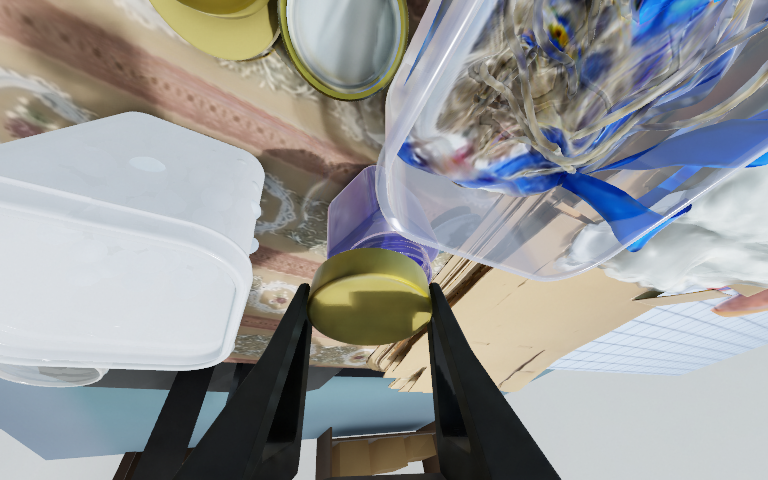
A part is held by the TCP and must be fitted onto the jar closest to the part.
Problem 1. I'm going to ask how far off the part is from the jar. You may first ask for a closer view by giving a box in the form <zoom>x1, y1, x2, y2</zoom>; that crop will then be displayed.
<zoom>240, 140, 500, 400</zoom>
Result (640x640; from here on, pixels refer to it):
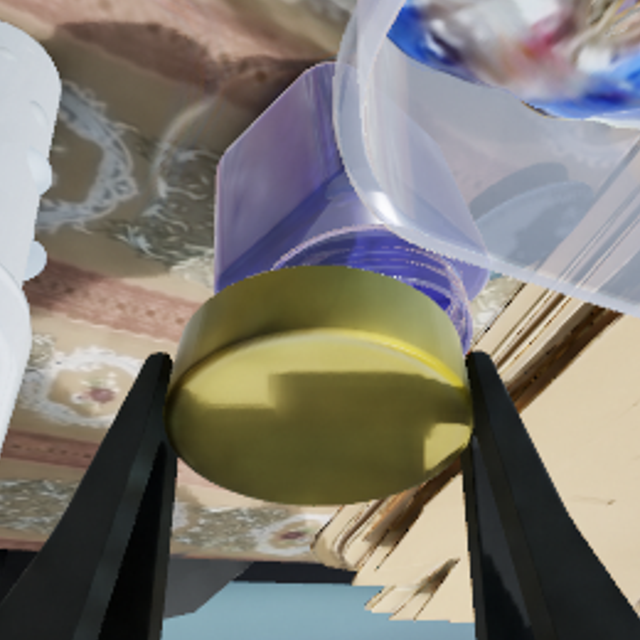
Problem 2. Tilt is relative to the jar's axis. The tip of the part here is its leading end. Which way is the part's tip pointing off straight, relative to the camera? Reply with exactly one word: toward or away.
away
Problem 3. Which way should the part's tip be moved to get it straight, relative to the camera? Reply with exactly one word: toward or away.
toward
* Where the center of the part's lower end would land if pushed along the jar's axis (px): (313, 307)
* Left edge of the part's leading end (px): (183, 380)
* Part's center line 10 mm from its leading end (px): (320, 409)
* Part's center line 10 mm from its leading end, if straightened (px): (327, 410)
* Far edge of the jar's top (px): (378, 409)
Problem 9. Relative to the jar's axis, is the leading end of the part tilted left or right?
Right
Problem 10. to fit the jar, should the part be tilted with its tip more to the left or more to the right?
left
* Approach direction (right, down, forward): [-0.15, -0.67, 0.73]
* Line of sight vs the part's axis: 52°
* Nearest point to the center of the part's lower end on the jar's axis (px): (383, 409)
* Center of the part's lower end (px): (321, 367)
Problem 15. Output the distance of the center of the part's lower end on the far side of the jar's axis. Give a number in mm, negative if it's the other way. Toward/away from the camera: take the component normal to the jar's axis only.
-19.7
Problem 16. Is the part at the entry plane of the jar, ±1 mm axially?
No
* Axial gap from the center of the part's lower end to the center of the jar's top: 16.5 mm
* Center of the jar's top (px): (371, 351)
